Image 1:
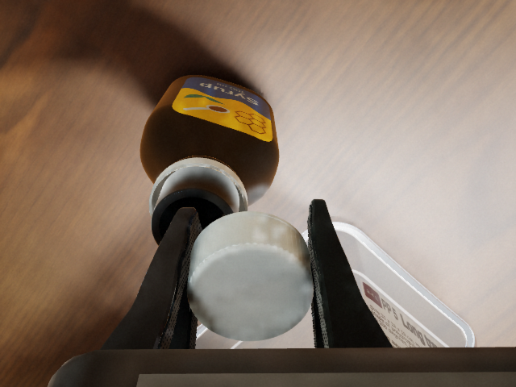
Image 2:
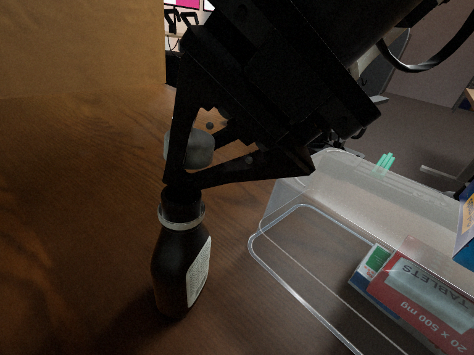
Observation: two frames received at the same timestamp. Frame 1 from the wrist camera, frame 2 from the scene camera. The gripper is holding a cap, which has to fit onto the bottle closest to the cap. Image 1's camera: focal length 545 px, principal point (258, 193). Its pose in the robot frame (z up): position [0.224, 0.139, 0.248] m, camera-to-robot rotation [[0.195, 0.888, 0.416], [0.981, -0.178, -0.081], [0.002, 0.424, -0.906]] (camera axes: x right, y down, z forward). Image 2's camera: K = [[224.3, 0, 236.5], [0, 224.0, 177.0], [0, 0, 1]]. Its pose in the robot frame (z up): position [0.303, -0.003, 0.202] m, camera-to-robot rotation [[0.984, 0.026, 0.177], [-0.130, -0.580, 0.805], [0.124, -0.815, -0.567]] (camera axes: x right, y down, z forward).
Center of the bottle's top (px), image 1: (193, 228)
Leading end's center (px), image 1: (250, 261)
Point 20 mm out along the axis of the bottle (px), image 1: (185, 266)
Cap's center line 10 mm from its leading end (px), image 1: (250, 286)
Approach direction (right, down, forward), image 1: [0.00, -0.42, 0.91]
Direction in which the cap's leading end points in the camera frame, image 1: [-0.02, -0.49, 0.87]
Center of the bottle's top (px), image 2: (181, 192)
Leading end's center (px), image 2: (188, 156)
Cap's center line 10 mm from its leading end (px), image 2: (190, 142)
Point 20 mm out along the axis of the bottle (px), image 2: (180, 165)
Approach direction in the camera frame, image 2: [-0.12, 0.81, 0.57]
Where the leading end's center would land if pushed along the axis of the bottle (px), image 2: (188, 178)
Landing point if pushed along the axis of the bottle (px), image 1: (250, 230)
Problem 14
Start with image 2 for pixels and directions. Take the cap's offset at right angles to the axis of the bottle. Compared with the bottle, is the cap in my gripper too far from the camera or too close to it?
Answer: It's too far from the camera.
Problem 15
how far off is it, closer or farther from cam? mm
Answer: farther, 15.5 mm
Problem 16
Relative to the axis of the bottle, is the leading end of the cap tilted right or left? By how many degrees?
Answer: 4° left
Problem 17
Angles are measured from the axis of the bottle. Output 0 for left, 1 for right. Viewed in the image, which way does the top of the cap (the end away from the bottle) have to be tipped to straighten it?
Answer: 0
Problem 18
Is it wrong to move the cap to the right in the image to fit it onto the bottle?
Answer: Yes
